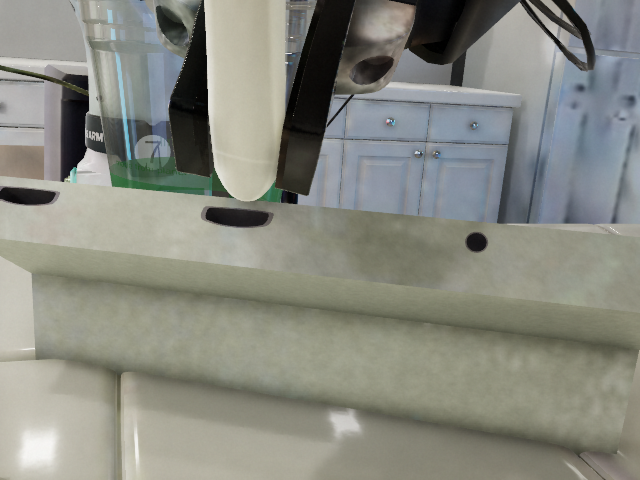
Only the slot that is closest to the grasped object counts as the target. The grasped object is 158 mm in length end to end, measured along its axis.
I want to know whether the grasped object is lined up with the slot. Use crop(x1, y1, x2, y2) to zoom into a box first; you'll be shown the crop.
crop(80, 10, 380, 310)
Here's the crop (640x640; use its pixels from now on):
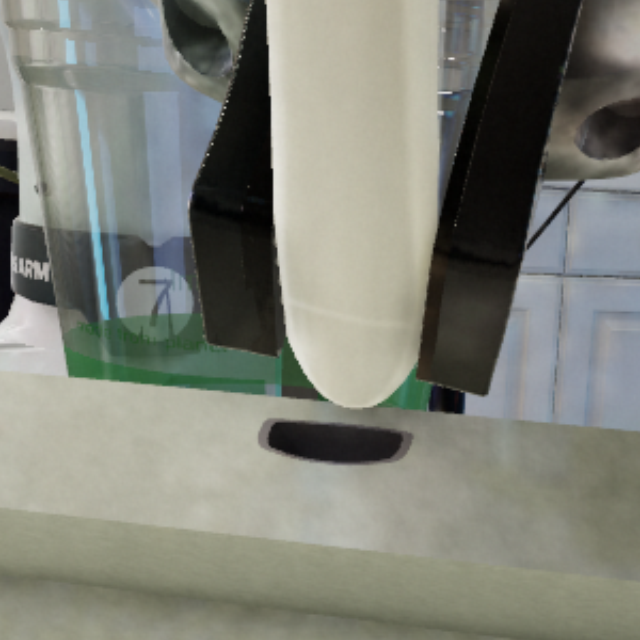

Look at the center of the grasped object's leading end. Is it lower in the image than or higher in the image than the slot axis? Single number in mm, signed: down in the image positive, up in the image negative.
-1.1

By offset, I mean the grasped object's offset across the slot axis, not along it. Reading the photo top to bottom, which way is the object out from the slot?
Toward the top

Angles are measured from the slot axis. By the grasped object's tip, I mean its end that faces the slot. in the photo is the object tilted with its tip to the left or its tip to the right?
left

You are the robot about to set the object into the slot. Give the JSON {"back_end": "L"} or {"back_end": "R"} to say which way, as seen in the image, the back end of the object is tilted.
{"back_end": "R"}
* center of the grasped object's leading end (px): (352, 401)
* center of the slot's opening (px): (333, 443)
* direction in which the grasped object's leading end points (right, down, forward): [-0.11, 0.34, 0.94]
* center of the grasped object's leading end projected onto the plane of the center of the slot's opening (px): (371, 432)
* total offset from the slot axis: 4.3 mm
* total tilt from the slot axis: 14.4 deg
